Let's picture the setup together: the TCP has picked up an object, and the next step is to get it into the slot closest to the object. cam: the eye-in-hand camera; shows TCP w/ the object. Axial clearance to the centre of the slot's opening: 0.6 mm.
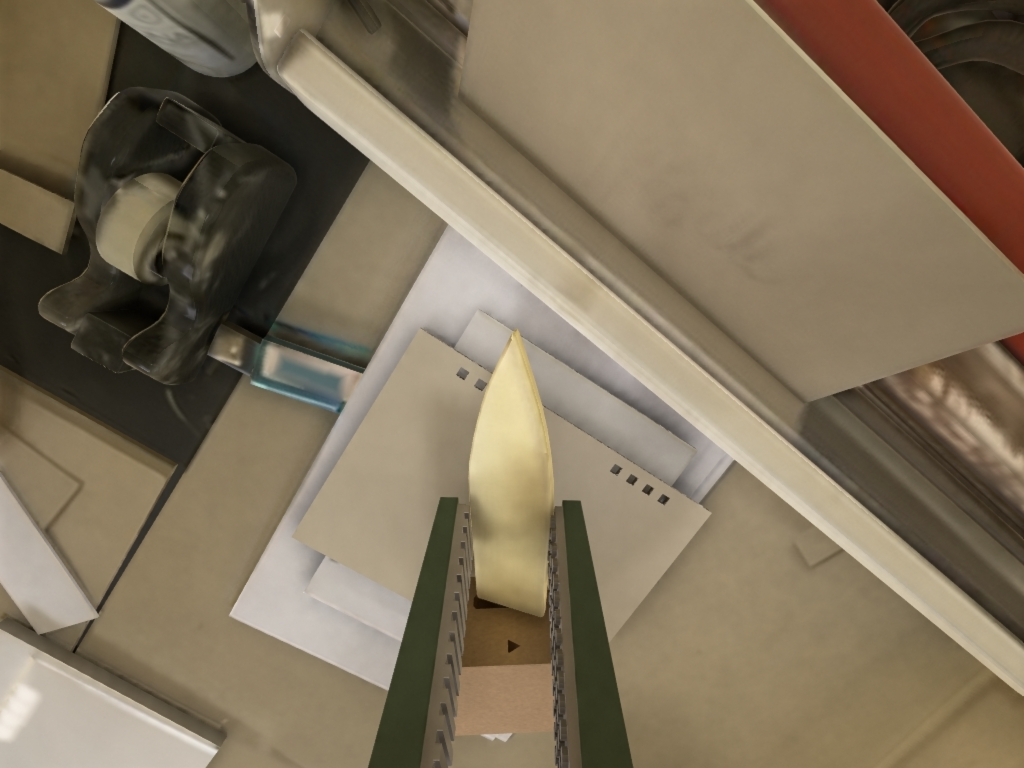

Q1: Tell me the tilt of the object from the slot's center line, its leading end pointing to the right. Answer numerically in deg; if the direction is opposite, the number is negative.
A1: -1.0
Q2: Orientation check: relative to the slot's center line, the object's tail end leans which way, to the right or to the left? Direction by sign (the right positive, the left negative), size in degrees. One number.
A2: 1.0
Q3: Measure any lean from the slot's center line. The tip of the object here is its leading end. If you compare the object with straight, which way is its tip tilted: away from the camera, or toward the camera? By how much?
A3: Away from the camera, 3.5 degrees
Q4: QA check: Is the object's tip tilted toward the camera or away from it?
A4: The tip is tilted 3.5° away from the camera.
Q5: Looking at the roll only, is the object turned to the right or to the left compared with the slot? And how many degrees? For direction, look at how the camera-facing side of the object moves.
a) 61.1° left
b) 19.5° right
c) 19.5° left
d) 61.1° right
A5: c
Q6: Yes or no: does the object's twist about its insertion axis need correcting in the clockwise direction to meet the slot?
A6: No
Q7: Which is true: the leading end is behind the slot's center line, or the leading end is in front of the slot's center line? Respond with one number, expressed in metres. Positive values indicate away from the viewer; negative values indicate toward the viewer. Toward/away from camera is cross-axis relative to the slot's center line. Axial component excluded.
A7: -0.0016
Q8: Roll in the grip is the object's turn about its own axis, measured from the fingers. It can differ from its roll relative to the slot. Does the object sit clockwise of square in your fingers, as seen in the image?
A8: Yes
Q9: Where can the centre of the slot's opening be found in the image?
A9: x=510, y=600
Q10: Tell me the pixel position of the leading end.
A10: x=510, y=603
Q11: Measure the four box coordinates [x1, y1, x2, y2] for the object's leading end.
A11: [476, 589, 545, 619]
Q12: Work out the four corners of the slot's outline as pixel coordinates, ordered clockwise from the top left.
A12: x=473, y=595, x=546, y=592, x=548, y=606, x=473, y=609
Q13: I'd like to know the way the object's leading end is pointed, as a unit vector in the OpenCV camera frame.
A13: [0.00, 0.83, 0.56]
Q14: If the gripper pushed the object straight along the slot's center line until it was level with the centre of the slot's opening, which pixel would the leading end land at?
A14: x=510, y=604
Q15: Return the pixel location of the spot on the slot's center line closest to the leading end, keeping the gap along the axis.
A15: x=510, y=599
